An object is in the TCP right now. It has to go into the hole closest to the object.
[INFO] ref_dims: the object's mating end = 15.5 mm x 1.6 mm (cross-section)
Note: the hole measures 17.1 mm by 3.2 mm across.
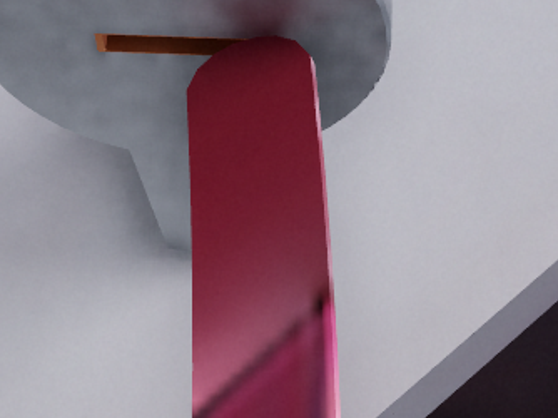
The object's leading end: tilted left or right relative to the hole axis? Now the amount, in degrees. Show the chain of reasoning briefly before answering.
Leading end at [252, 42]
30 mm back along its center line: [252, 273]
If it were straight, that would be at [235, 273]
The difference has a component of 17.1 px right
At about 9.51 px/mm, that's 17.1 / 9.51 = 1.8 mm
Its back end leans asin(1.8 / 30) = 3° that way, so its leading end points left
=> left, 3°
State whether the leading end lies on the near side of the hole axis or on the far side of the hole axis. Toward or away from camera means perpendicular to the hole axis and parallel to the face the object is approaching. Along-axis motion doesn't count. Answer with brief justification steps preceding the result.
Leading end at [252, 42], hole at [175, 45]
Gap along the axis ≈ 0.3 mm
Pushed straight in, it lands at [252, 40]
Its miss has a component of 12.4 px to the near side
Scale that way ≈ 5.25 px/mm
Offset = 12.4 / 5.25 = 2.4 mm
=> near side
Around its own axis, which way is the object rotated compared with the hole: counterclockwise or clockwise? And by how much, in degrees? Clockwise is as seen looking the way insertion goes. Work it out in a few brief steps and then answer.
Across its leading end, its midline runs from [212, 51] to [293, 32]
Matched to the hole, that would run from [209, 42] to [295, 41]
So it's rolled about 19° counterclockwise
=> counterclockwise, 19°
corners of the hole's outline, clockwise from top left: [101, 34], [247, 39], [248, 56], [105, 51]
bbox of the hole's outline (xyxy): [101, 34, 248, 56]
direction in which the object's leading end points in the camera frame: [0.01, -0.90, 0.44]
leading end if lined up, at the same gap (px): [175, 47]
